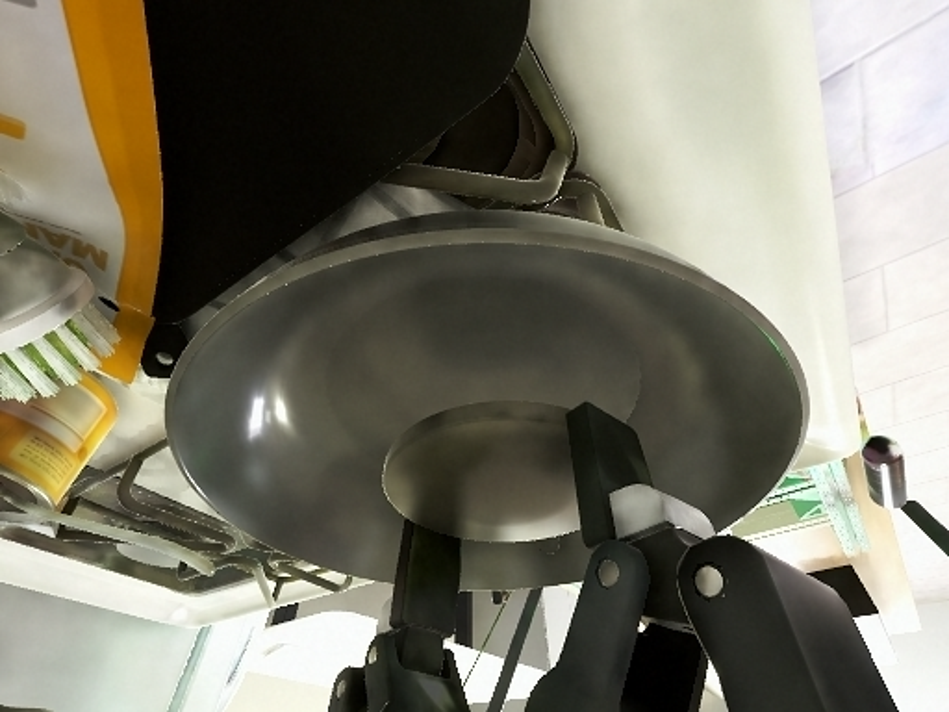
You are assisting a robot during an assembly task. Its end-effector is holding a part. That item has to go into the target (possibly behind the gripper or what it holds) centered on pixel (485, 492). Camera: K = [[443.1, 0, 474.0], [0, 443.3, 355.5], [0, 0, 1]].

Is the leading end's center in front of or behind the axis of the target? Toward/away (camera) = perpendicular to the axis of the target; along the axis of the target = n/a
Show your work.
Leading end at (504, 474), target at (485, 492)
Gap along the axis ≈ 2.6 mm
Pushed straight in, it lands at (504, 467)
Its miss has a component of 25.2 px toward the viewer
Scale that way ≈ 1.49 px/mm
Offset = 25.2 / 1.49 = 16.9 mm
Final answer: In front
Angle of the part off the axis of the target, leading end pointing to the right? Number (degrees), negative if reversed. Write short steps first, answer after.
Leading end at (504, 474)
10 mm back along its center line: (505, 503)
If it were straight, that would be at (505, 502)
The difference has a component of 0.0 px to the left
At about 3.22 px/mm, that's 0.0 / 3.22 = 0.0 mm
Its back end leans asin(0.0 / 10) = 0° that way
Final answer: 0
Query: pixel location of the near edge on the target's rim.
(470, 240)
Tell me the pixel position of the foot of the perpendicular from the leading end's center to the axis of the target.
(485, 499)
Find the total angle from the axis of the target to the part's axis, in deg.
0
